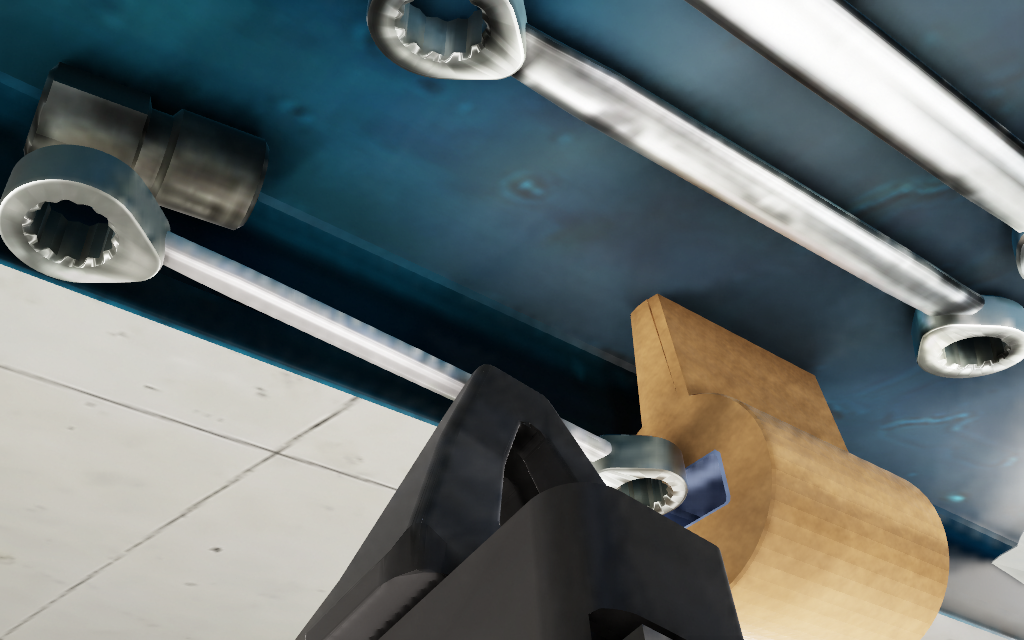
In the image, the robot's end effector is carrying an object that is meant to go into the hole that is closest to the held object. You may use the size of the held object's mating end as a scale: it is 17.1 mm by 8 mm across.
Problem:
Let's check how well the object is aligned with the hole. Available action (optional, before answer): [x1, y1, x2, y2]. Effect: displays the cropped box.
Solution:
[530, 370, 780, 620]
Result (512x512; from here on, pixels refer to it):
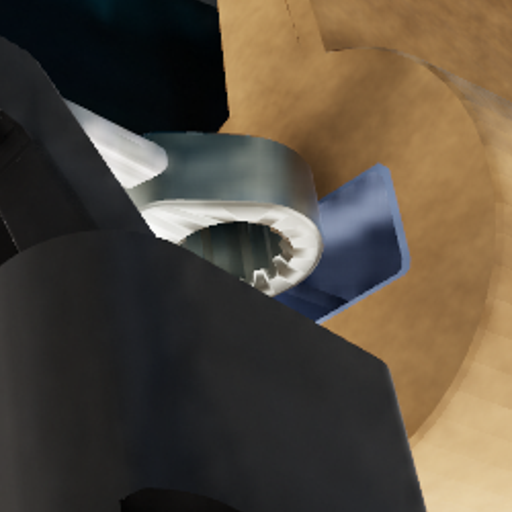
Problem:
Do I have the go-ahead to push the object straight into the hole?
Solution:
No. Tilt the object's back end 3° down in the image and 3° towards the camera, pivoting on its leading end. Move the object 2.0 mm towards the camera. Then guide it straight in.
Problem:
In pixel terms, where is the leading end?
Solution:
(291, 251)
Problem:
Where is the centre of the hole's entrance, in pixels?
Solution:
(312, 265)
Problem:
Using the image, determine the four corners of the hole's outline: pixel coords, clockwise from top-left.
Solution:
(228, 261), (380, 166), (404, 269), (246, 362)
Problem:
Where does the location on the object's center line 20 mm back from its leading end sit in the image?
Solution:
(130, 177)
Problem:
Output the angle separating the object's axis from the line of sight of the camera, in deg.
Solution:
50°
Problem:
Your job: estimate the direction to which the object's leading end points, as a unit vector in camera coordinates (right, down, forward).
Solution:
[0.78, 0.40, 0.48]
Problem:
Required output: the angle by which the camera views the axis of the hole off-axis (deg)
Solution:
46°
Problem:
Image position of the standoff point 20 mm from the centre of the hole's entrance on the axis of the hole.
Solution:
(155, 204)
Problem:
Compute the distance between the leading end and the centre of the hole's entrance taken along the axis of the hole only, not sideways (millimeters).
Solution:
1.2 mm
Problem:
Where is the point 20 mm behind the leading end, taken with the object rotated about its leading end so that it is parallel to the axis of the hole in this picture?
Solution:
(133, 190)
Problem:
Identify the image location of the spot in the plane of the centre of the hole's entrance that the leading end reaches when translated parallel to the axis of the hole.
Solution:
(300, 255)
